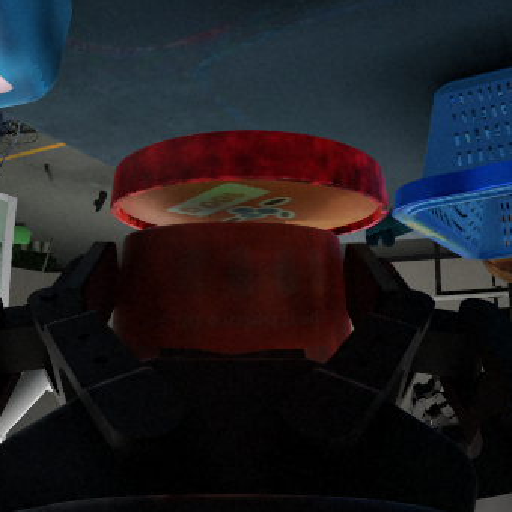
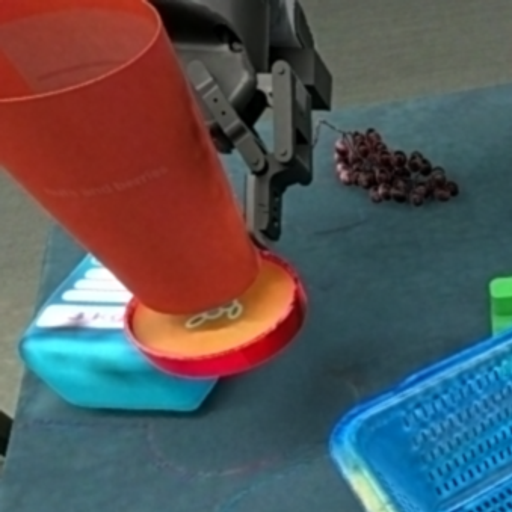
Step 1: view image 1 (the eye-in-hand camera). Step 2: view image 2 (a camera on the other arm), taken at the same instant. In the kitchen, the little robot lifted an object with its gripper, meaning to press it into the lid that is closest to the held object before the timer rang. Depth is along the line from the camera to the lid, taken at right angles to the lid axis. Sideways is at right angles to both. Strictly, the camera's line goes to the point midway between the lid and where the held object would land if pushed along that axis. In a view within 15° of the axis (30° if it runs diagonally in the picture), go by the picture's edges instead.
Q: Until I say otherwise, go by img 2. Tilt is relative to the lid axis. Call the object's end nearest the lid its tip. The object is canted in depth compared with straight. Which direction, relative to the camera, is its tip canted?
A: Away from the camera
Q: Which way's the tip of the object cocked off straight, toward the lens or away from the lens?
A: Away
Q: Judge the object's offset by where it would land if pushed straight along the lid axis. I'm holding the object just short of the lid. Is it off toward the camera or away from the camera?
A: It's off away from the camera.
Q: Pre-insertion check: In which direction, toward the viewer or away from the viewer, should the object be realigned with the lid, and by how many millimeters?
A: Toward the viewer, 13.2 mm
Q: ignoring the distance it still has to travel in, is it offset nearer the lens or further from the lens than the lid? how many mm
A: further from the lens, 13.2 mm
